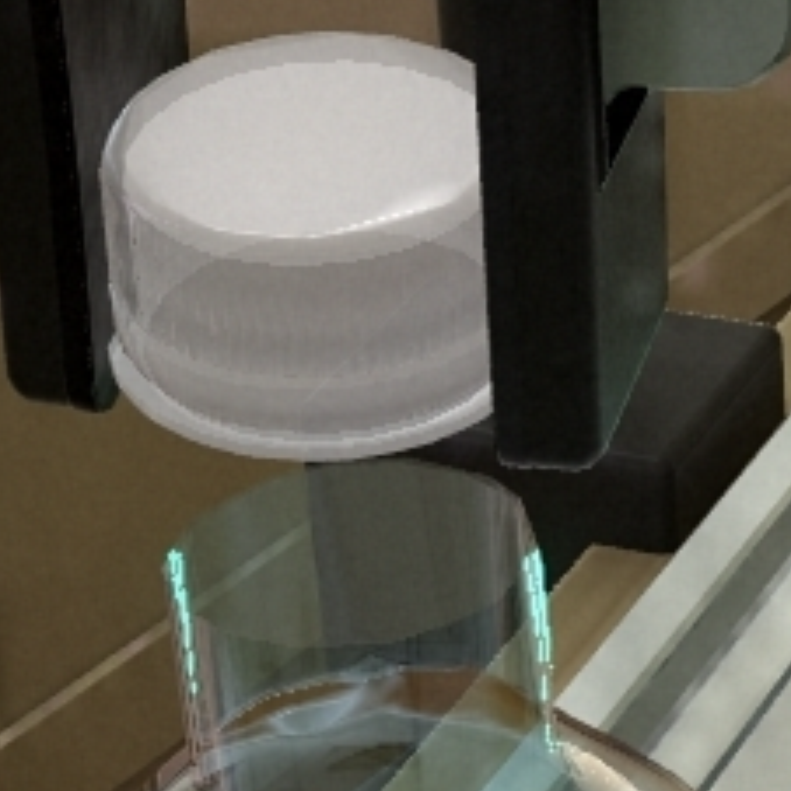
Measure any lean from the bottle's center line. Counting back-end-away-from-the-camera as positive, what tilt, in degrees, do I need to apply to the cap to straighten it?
6.9 degrees
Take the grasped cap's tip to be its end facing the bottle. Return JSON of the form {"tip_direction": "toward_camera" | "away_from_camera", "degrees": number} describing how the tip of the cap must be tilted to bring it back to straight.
{"tip_direction": "toward_camera", "degrees": 6.9}
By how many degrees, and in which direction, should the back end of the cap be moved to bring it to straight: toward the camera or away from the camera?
6.9°, away from the camera
